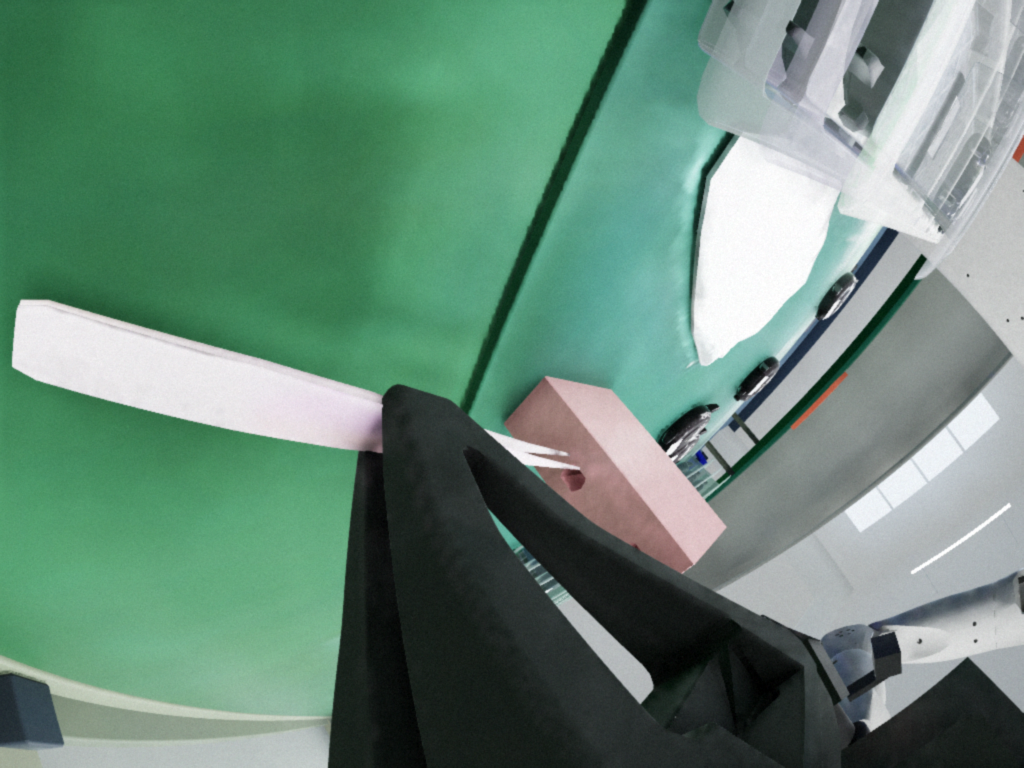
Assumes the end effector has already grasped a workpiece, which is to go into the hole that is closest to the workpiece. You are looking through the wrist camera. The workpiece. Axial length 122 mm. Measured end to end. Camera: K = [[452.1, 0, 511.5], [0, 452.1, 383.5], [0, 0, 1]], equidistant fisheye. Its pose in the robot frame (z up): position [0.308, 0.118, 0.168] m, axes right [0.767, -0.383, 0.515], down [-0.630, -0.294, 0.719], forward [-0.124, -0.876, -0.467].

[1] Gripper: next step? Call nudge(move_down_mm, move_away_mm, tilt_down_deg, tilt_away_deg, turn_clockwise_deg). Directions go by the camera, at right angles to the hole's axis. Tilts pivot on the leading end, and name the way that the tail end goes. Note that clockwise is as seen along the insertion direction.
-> nudge(4.4, 1.5, 7, 1, 0)
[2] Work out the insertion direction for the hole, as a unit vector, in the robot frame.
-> [0.29, -0.96, 0.00]
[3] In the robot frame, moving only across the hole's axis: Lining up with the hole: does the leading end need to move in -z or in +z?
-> +z
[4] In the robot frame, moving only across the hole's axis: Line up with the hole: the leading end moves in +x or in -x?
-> -x
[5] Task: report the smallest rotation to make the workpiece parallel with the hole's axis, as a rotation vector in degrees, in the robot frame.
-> [6, 2, 4]
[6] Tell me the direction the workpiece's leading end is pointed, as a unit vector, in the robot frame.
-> [0.22, -0.97, 0.10]
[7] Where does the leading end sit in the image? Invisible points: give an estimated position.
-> [573, 461]
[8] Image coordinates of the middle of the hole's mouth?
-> [573, 477]
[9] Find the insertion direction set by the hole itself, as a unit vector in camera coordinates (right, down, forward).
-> [0.59, 0.10, 0.80]
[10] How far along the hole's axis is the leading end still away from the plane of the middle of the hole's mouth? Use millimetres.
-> 1 mm
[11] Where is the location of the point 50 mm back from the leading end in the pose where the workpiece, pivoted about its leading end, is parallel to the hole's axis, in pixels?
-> [444, 473]
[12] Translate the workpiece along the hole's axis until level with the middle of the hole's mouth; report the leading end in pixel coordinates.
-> [575, 461]
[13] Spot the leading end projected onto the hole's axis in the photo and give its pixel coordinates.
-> [571, 478]
